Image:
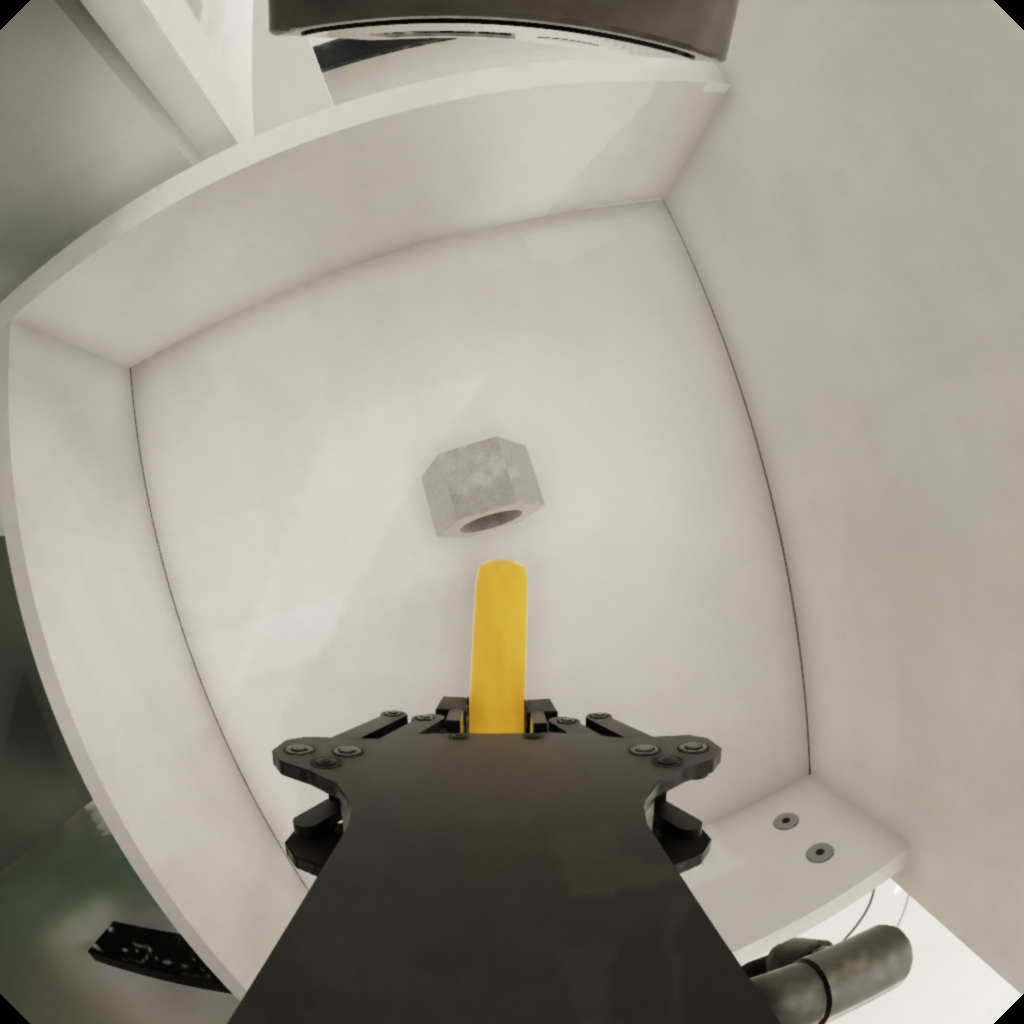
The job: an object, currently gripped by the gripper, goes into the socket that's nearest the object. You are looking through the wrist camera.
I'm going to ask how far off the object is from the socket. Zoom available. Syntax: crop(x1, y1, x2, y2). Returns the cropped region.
crop(390, 430, 740, 780)
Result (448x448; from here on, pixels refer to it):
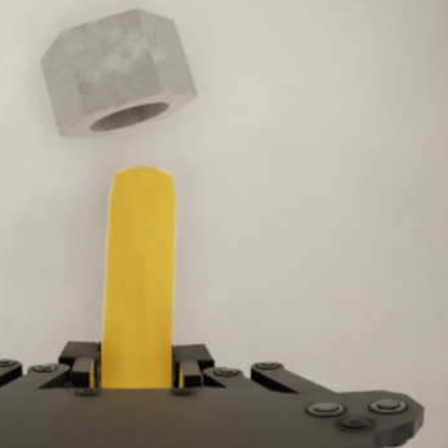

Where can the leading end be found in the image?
(144, 168)

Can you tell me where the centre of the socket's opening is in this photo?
(129, 117)

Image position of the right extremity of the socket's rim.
(169, 105)

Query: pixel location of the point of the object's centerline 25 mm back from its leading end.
(140, 262)

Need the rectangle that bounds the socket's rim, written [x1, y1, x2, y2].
[89, 102, 169, 131]

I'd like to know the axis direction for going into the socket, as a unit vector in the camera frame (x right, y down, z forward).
[-0.29, -0.93, 0.21]

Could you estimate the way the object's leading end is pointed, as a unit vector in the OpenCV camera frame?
[0.03, -0.97, 0.24]

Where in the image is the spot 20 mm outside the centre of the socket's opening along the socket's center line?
(150, 188)

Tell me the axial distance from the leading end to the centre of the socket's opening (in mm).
14.2

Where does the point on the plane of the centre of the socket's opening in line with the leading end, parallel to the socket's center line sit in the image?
(129, 117)

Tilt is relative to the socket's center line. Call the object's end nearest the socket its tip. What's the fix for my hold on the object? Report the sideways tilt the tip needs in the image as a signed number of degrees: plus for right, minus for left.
-19°
